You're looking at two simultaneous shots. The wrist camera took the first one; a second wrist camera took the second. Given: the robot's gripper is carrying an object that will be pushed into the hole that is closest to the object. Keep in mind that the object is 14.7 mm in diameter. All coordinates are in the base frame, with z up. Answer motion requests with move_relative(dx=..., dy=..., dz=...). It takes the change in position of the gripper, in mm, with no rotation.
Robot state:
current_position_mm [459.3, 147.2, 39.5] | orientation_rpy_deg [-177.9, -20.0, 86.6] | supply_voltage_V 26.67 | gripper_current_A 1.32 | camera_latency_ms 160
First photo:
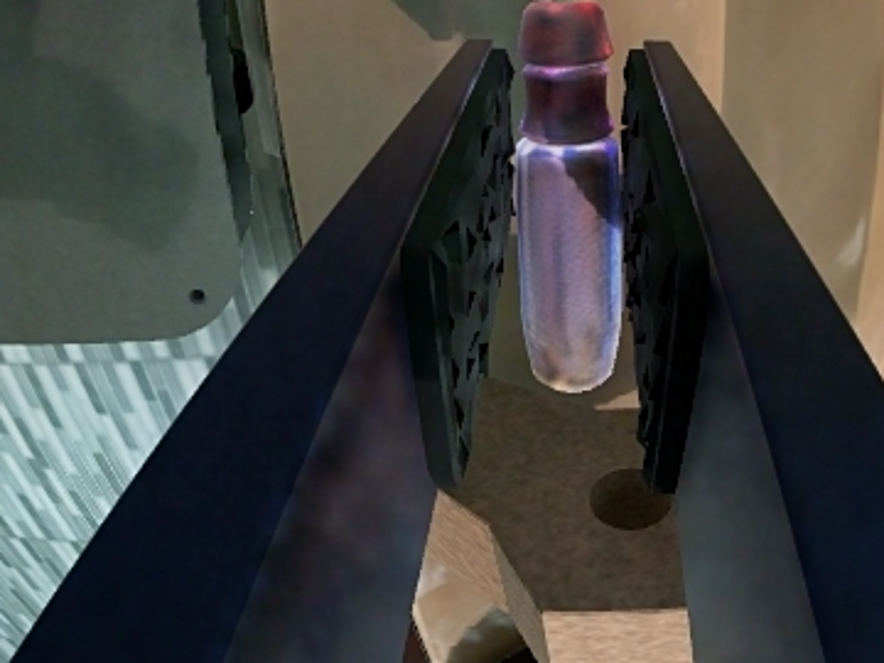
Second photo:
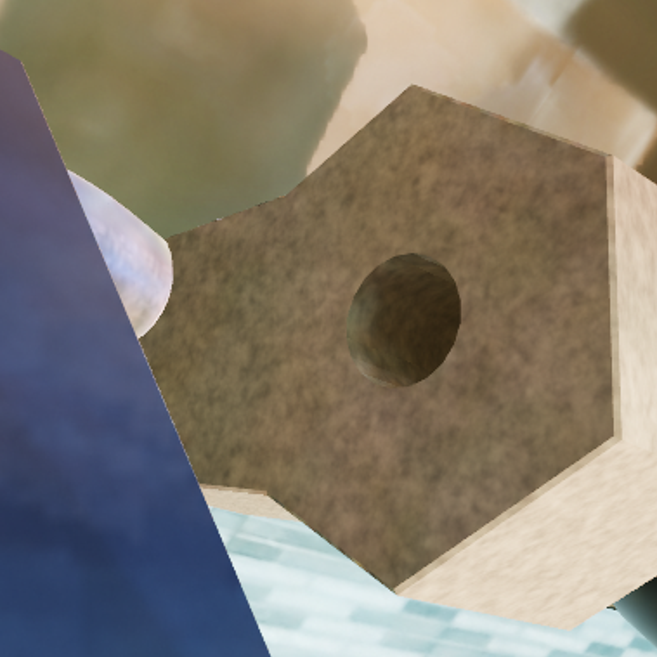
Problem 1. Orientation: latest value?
[-177.9, -20.0, 86.6]
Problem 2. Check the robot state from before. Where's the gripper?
[459.3, 147.2, 39.5]
